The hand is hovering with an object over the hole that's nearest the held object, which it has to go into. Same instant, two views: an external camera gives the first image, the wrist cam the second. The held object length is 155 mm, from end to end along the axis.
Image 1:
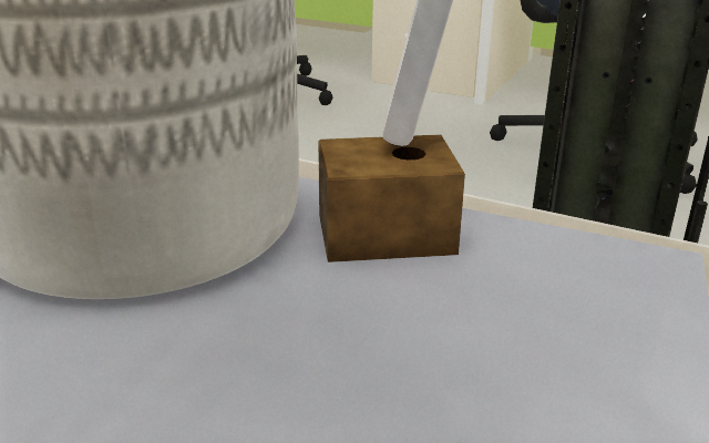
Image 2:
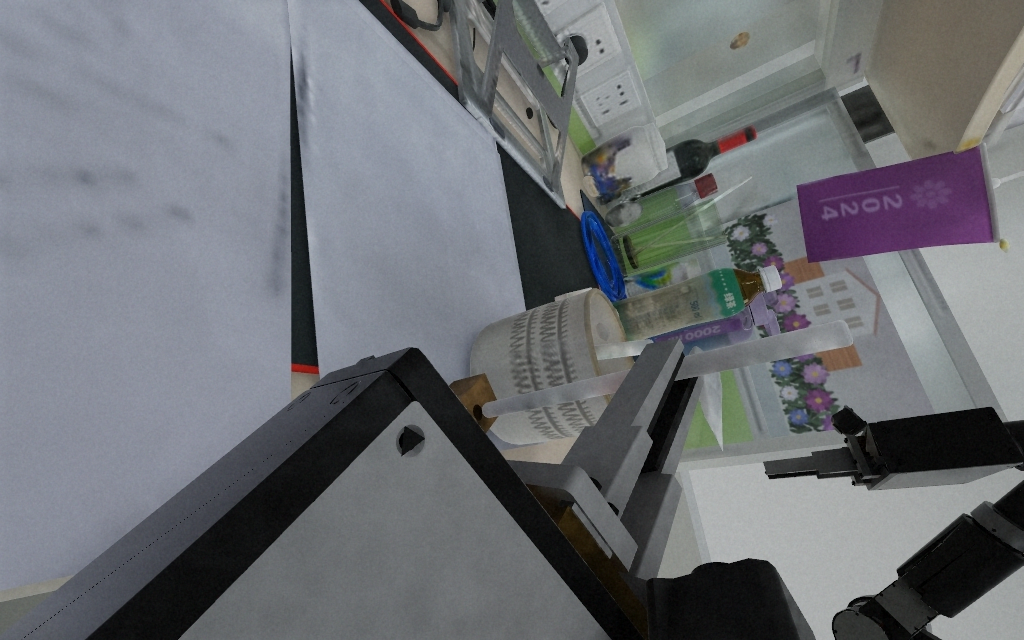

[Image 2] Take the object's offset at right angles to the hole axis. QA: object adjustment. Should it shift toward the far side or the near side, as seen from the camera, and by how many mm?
Near side, 3.5 mm

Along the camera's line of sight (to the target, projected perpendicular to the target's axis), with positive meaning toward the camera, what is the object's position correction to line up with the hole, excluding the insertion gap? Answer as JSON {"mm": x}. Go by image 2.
{"mm": 3.5}

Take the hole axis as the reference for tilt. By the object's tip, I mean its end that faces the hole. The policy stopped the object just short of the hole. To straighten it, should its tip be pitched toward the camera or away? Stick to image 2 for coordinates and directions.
Its tip should be pitched toward the camera.

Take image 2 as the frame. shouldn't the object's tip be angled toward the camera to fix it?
yes
